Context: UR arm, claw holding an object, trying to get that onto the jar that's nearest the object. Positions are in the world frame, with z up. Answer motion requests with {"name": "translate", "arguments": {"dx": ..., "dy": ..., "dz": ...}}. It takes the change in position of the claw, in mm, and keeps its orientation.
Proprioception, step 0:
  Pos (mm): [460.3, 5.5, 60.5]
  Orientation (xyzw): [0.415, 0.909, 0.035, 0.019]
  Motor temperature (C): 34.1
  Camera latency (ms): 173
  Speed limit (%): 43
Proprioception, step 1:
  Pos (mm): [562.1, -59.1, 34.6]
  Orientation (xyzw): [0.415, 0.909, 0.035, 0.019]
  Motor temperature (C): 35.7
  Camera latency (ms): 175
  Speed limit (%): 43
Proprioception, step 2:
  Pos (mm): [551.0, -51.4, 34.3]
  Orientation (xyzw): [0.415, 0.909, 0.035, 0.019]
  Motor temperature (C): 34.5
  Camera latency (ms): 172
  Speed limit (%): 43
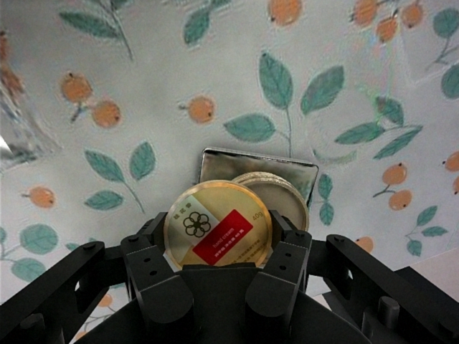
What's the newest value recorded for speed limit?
43%
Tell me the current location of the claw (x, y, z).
[551.0, -51.4, 34.3]
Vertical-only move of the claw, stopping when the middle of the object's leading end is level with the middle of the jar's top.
{"name": "translate", "arguments": {"dx": 0.0, "dy": 0.0, "dz": -3.3}}
